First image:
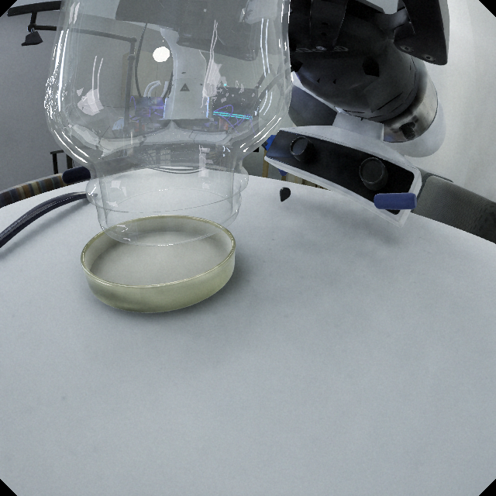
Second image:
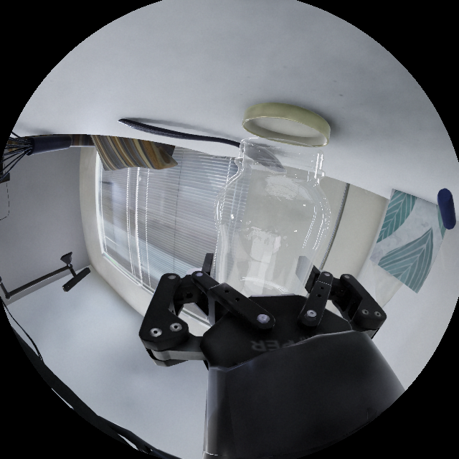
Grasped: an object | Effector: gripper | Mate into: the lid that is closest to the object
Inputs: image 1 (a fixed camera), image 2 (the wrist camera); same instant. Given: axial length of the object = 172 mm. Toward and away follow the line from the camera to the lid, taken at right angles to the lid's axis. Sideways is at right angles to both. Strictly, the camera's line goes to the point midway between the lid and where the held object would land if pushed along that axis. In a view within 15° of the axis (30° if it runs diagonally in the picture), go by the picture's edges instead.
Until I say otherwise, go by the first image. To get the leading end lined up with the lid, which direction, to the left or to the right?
Left

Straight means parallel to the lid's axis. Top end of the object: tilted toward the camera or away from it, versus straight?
Toward

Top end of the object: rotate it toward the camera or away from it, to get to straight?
Away

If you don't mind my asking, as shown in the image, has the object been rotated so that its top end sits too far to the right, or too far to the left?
Its top end sits 2° too far to the left.

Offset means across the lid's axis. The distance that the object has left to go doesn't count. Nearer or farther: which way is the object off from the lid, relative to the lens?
Farther

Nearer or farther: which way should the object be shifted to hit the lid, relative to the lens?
Nearer
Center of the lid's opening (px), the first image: [156, 240]
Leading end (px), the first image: [168, 209]
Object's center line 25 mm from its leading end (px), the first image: [165, 150]
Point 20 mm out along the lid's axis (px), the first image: [153, 193]
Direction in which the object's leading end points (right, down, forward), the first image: [-0.08, 0.84, 0.53]
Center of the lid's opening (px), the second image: [285, 134]
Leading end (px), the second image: [282, 145]
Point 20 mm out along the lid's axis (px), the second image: [281, 159]
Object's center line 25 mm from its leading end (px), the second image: [278, 180]
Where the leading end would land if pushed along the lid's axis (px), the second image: [284, 131]
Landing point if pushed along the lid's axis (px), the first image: [170, 234]

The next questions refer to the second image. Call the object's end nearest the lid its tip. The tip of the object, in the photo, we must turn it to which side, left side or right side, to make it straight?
right
